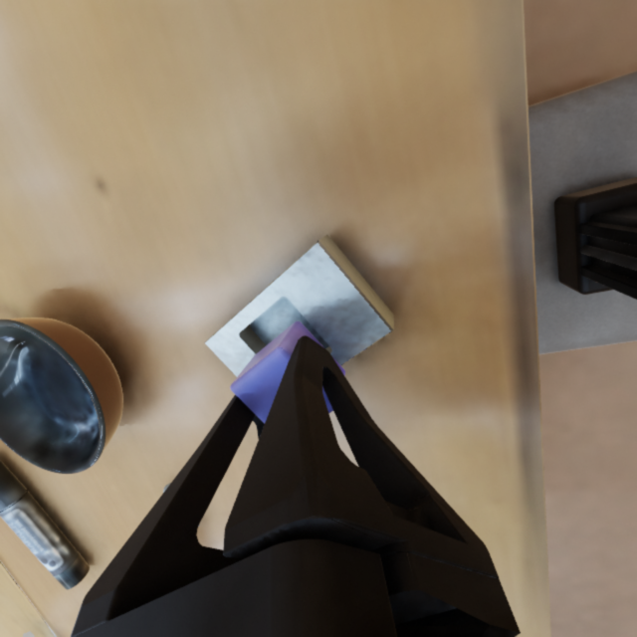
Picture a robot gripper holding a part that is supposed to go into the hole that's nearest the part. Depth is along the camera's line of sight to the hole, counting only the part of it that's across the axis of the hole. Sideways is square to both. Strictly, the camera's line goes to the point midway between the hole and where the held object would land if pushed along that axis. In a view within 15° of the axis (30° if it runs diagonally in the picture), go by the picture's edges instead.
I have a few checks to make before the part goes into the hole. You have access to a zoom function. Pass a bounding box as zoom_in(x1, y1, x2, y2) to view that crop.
zoom_in(210, 250, 400, 440)
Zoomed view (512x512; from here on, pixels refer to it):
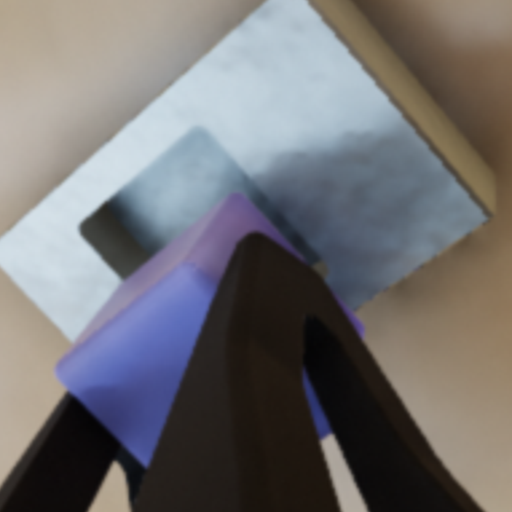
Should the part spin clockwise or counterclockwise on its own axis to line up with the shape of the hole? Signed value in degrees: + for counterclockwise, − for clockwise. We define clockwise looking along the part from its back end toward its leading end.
-1
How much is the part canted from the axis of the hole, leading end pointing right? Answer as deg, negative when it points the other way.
-1
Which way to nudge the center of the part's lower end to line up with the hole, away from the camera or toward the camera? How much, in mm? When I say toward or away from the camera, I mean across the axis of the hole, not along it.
toward, 2.6 mm
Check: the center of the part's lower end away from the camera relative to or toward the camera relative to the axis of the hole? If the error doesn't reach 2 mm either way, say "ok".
away
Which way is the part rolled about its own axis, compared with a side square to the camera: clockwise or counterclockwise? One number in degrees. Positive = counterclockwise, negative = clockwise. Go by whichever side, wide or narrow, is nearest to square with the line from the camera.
-23
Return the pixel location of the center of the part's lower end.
[240, 306]
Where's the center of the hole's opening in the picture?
[200, 250]
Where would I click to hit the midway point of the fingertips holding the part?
[204, 311]
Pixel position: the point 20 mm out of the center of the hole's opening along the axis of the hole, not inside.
[158, 309]
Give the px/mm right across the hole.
6.2
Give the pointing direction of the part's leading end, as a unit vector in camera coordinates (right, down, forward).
[0.19, -0.35, 0.92]
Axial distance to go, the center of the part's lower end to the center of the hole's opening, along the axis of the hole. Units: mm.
3.7 mm
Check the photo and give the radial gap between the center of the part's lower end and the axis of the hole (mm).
10.5 mm
